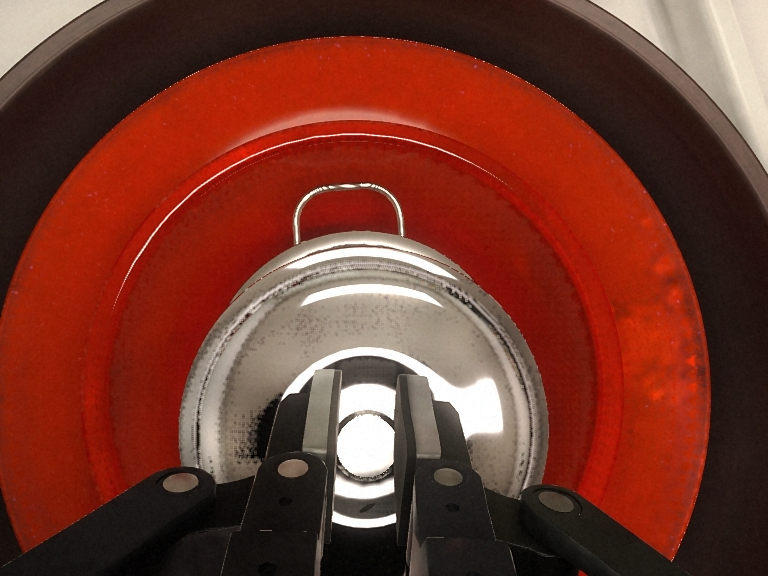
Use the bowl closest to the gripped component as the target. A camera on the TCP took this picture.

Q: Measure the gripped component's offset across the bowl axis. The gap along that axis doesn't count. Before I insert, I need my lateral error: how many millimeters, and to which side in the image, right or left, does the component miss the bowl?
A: 1.5 mm, right
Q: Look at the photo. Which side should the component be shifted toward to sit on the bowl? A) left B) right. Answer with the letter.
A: A
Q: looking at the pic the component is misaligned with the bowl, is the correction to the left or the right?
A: to the left
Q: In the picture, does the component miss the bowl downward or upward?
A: It misses downward in the picture.
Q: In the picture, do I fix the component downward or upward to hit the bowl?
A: Fix it upward in the picture.
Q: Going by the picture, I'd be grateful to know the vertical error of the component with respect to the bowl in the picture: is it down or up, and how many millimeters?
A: Down, 12.4 mm
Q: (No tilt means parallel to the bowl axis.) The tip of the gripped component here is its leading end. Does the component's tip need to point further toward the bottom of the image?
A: Yes
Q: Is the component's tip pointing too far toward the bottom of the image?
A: No
